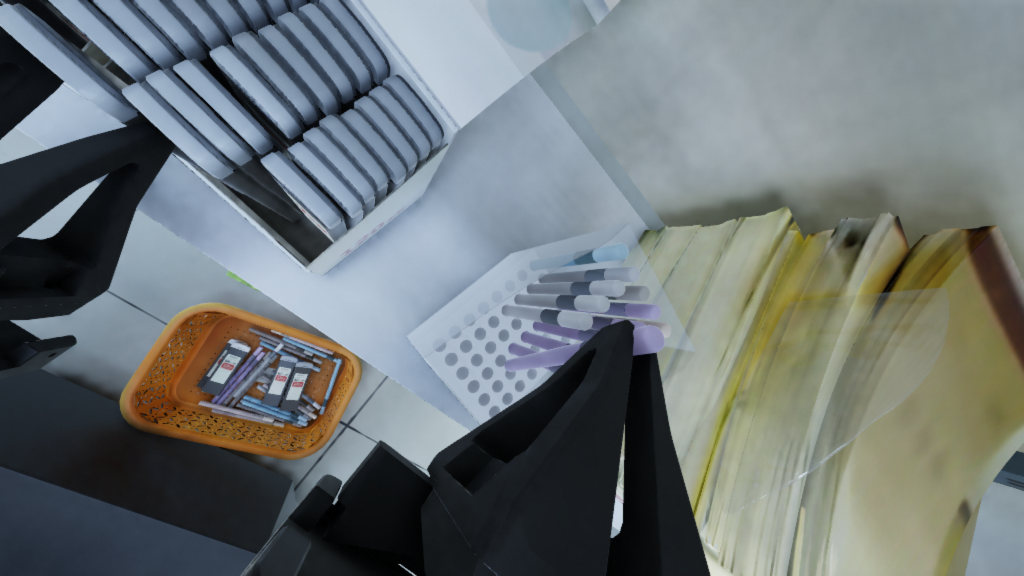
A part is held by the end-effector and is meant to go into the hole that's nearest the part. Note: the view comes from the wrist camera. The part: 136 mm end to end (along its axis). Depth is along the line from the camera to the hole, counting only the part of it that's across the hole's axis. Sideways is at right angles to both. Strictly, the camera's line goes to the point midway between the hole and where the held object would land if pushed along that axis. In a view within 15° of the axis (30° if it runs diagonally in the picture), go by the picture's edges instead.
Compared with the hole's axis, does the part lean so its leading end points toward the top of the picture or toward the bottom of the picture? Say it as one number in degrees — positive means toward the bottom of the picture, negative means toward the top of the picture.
12
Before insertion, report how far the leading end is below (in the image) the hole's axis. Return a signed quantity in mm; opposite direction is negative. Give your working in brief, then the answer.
Leading end at (509, 365), hole at (501, 360)
Gap along the axis ≈ 14.8 mm
Pushed straight in, it lands at (501, 361)
Its miss has a component of 0.3 px toward the bottom of the picture
Scale that way ≈ 1.34 px/mm
Offset = 0.3 / 1.34 = 0.2 mm
=> 0.2
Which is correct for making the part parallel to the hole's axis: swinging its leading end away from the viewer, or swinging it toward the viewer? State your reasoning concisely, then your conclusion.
Leading end at (509, 365)
50 mm back along its center line: (539, 360)
If it were straight, that would be at (546, 385)
The difference has a component of 15.2 px toward the viewer
At about 1.48 px/mm, that's 15.2 / 1.48 = 10.3 mm
Its tail end leans asin(10.3 / 50) = 12° that way, so its leading end points away from the viewer
=> toward
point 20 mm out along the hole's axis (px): (512, 366)
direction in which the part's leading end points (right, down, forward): [-0.35, 0.30, 0.89]
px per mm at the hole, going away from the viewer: 1.2
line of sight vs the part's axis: 20°
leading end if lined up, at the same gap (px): (509, 365)
